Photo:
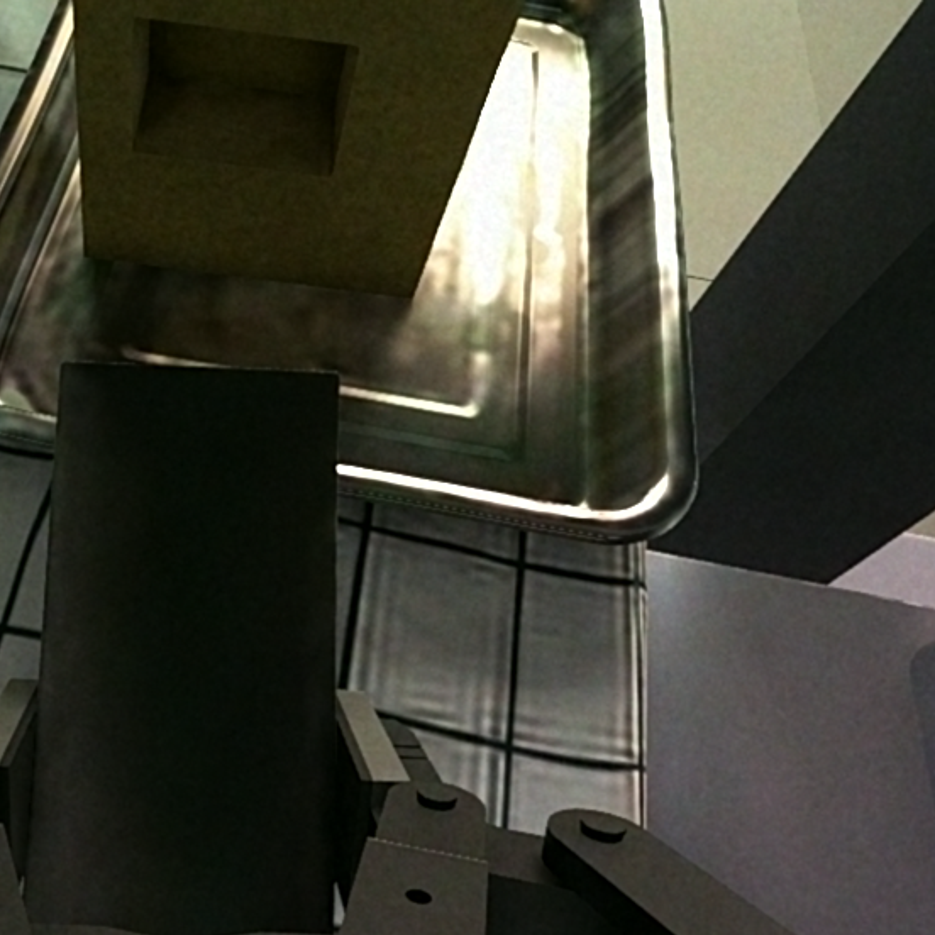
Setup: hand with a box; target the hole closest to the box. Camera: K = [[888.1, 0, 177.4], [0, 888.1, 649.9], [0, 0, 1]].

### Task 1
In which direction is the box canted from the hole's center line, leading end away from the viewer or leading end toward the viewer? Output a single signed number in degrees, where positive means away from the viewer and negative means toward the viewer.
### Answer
-12

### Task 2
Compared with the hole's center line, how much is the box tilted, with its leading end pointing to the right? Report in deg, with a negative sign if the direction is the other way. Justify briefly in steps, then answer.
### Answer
Leading end at (199, 406)
50 mm back along its center line: (189, 666)
If it were straight, that would be at (168, 644)
The difference has a component of 24.5 px to the right
At about 5.95 px/mm, that's 24.5 / 5.95 = 4.1 mm
Its rear end leans asin(4.1 / 50) = 5° that way, so its leading end points to the left
Answer: -5

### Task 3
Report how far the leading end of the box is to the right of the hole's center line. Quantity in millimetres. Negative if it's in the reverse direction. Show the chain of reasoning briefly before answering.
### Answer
Leading end at (199, 406), hole at (239, 102)
Gap along the axis ≈ 90.0 mm
Pushed straight in, it lands at (239, 103)
Its miss has a component of 0.0 px to the left
Scale that way ≈ 4.34 px/mm
Offset = 0.0 / 4.34 = 0.0 mm
Answer: 0.0

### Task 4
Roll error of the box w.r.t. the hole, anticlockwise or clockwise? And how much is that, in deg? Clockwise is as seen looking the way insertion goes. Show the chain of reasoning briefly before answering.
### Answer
Across its leading end, its midline runs from (70, 401) to (329, 410)
Matched to the hole, that would run from (69, 398) to (328, 413)
So it's rolled about 2° anticlockwise
Answer: 2 degrees anticlockwise

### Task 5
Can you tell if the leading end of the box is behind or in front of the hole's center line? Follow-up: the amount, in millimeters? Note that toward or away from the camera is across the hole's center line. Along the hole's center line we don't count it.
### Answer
0.2 mm behind

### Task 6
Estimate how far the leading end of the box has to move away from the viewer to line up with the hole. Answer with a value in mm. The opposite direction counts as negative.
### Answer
-0.2
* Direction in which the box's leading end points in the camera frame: [0.04, -0.97, 0.24]
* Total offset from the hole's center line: 0.2 mm
